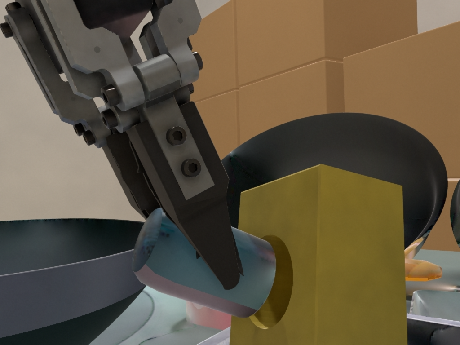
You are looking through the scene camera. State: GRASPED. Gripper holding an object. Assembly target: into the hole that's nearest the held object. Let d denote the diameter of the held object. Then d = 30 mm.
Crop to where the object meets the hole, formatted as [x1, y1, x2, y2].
[70, 85, 330, 345]
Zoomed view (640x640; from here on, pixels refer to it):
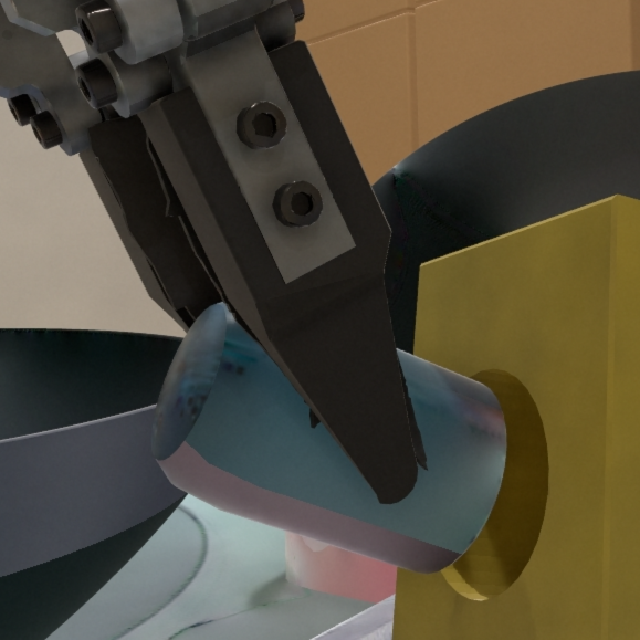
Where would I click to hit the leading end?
(449, 476)
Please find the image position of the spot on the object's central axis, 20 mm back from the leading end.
(338, 435)
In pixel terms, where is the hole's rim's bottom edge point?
(470, 599)
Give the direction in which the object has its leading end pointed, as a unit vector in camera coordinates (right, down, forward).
[0.83, 0.39, 0.39]
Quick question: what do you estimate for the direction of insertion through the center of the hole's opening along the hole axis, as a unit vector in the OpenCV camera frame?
[0.88, 0.20, 0.44]
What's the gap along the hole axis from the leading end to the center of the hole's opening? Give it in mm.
5.8 mm
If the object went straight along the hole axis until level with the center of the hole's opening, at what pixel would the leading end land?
(481, 479)
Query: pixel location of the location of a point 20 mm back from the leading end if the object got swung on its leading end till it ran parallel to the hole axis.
(332, 462)
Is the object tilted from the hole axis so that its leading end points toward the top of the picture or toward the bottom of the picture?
Down
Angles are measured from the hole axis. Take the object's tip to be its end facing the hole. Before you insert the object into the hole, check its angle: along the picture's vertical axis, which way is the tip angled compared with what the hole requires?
Down
